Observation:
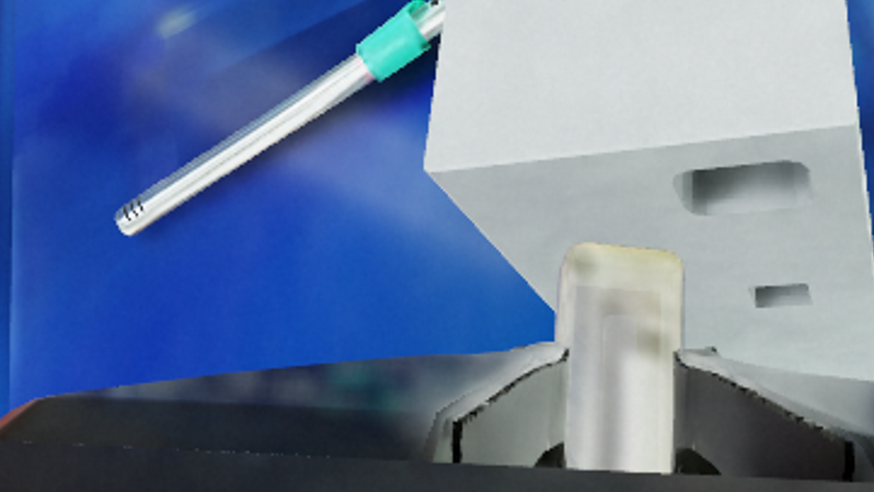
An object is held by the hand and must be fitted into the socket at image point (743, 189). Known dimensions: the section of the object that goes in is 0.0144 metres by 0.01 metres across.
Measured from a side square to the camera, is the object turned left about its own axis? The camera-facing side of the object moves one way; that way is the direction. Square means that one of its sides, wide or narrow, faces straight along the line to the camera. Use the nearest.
No
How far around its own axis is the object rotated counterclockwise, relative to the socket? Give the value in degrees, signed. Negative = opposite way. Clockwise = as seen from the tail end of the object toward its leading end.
-25.9
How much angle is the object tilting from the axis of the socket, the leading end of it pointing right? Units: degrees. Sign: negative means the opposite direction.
0.7
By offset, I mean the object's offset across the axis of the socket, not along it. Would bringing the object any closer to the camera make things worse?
Yes
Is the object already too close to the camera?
Yes
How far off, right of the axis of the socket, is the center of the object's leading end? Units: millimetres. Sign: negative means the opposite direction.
-16
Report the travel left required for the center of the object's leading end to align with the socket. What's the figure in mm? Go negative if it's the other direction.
-16
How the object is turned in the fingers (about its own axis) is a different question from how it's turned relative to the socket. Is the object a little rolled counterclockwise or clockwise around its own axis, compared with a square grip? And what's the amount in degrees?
Clockwise, 9.0°
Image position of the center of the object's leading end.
(620, 253)
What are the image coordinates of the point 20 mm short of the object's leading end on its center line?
(615, 420)
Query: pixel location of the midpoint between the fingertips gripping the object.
(619, 402)
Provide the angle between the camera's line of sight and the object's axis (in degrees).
70.2°
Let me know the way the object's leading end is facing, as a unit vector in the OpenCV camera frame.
[0.05, -0.91, 0.42]
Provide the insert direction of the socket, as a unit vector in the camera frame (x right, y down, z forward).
[0.04, -0.88, 0.48]
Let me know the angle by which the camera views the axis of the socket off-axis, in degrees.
62.8°
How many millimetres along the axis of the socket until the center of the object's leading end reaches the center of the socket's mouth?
16 mm
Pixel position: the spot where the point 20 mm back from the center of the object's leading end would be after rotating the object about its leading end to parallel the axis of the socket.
(616, 417)
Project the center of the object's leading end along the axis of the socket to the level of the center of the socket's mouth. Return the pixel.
(623, 141)
